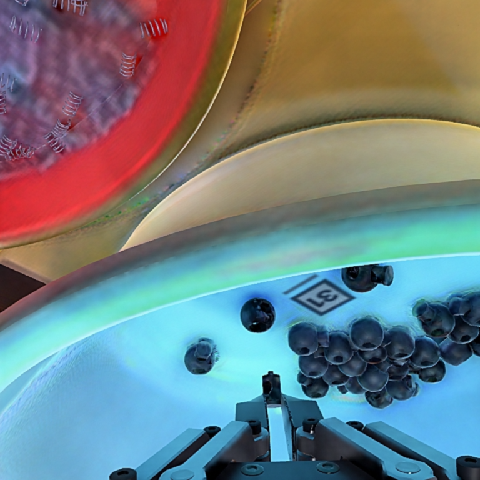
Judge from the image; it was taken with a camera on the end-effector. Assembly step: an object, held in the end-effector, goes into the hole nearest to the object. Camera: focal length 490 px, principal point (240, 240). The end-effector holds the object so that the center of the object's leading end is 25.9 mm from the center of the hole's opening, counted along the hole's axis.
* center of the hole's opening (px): (258, 327)
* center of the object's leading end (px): (270, 371)
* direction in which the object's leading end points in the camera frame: [-0.03, -0.87, 0.49]
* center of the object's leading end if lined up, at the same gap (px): (261, 375)
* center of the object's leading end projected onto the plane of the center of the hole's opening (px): (267, 322)
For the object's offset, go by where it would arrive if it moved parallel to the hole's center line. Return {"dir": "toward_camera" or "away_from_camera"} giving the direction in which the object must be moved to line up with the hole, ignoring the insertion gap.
{"dir": "away_from_camera"}
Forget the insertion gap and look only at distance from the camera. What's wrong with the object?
Too close to the camera.
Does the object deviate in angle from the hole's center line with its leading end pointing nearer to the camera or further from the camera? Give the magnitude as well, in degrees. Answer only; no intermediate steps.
nearer, 12 degrees
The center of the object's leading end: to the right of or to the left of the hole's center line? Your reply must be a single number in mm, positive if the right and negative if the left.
5
